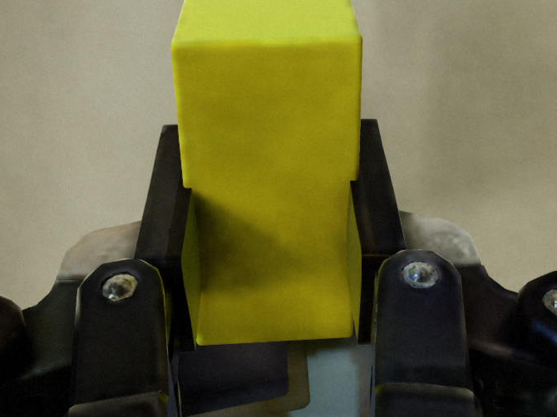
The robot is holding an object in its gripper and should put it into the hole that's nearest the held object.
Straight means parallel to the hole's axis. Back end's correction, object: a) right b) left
b

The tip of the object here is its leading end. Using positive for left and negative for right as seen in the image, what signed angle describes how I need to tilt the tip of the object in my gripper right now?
-10°

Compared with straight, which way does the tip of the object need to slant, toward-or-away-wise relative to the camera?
Toward the camera

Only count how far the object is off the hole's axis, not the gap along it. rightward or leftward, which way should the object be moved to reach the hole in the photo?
leftward

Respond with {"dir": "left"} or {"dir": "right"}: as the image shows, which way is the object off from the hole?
{"dir": "right"}

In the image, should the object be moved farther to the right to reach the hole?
No

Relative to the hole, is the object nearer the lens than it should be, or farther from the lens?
Farther
